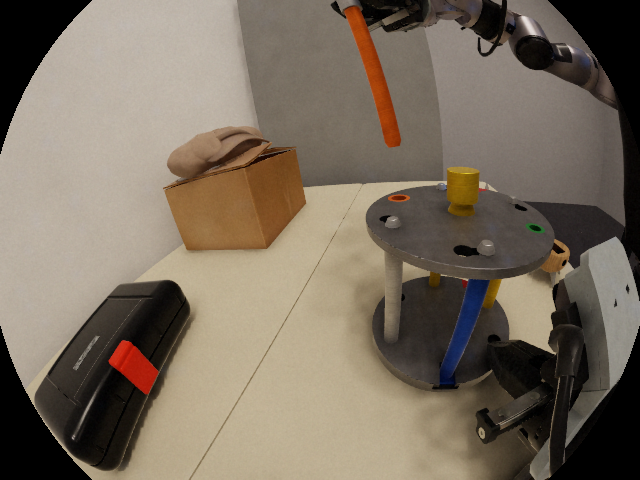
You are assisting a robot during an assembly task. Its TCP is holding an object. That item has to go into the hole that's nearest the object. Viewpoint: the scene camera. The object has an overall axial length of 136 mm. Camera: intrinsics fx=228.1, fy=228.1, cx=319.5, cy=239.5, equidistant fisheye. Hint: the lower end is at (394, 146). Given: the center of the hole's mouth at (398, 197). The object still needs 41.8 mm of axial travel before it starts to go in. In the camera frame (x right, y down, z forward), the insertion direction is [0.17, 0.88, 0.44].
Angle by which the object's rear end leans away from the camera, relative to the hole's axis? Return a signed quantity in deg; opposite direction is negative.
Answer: +2
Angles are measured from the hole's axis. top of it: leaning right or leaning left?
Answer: left
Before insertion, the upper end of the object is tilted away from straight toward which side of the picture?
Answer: Left
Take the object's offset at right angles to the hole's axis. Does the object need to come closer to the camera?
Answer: No.
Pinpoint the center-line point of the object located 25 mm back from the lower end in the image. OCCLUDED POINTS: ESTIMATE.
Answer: (386, 112)
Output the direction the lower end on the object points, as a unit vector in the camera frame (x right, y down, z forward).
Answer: [0.26, 0.89, 0.38]
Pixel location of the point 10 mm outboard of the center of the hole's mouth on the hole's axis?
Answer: (398, 185)
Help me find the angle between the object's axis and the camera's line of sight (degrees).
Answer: 87
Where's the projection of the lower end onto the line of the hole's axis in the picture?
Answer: (394, 145)
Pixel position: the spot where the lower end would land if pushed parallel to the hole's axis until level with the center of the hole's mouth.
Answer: (398, 201)
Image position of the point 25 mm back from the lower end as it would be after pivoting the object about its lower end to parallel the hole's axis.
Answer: (390, 112)
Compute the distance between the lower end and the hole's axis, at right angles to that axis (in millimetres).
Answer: 9.5
